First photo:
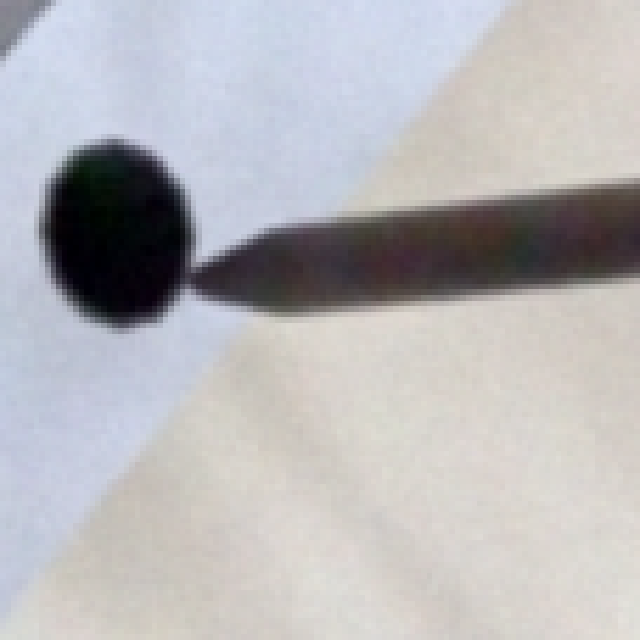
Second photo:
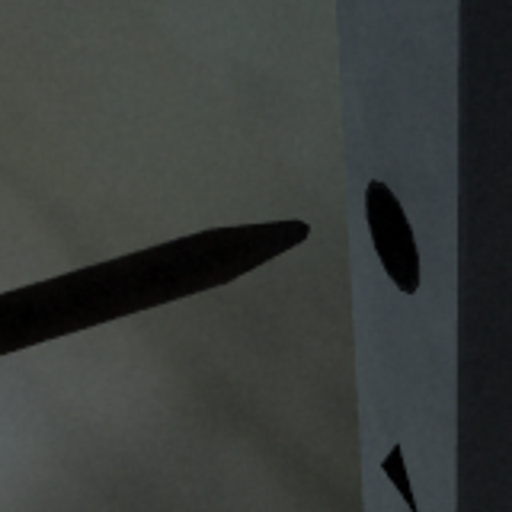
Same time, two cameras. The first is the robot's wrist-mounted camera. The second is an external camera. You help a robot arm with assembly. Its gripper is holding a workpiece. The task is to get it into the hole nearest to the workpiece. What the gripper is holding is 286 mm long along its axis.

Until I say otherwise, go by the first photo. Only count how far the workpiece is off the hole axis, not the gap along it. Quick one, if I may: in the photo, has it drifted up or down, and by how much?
Down, 3.4 mm

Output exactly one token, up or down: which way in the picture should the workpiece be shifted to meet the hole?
up

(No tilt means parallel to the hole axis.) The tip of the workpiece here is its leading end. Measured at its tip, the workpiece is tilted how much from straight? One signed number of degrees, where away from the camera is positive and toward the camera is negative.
+4°

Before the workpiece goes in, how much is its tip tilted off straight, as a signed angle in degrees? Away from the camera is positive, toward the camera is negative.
+4°

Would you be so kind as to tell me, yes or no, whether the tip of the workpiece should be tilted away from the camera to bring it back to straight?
No

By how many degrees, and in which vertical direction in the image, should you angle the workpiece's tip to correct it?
2° down
